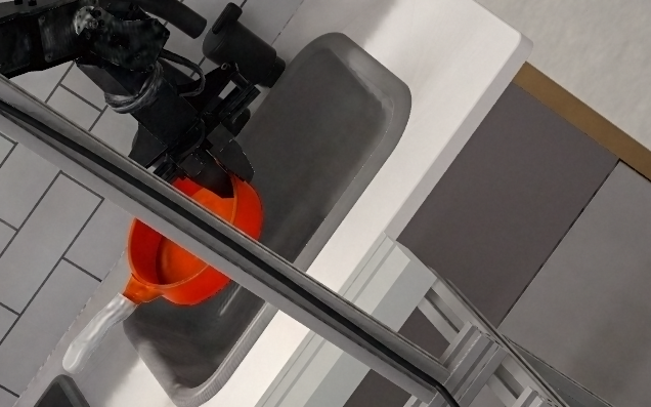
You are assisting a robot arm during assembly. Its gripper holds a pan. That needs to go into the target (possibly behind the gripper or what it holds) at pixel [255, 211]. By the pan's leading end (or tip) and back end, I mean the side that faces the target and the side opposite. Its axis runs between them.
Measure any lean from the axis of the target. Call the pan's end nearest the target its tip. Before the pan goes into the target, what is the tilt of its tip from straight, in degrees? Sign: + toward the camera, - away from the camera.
-13°
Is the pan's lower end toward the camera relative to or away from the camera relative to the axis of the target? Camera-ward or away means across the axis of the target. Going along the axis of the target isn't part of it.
toward
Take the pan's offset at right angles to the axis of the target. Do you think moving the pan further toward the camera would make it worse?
Yes
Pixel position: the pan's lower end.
x=207, y=241
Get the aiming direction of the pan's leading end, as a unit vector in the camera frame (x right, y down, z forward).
[0.61, 0.46, 0.65]
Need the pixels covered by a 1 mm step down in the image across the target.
1.6
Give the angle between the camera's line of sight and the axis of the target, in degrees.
63
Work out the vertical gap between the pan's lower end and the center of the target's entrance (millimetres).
25
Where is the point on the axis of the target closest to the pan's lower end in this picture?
x=225, y=192
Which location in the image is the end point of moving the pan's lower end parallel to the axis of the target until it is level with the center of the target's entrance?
x=238, y=260
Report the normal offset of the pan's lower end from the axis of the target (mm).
36
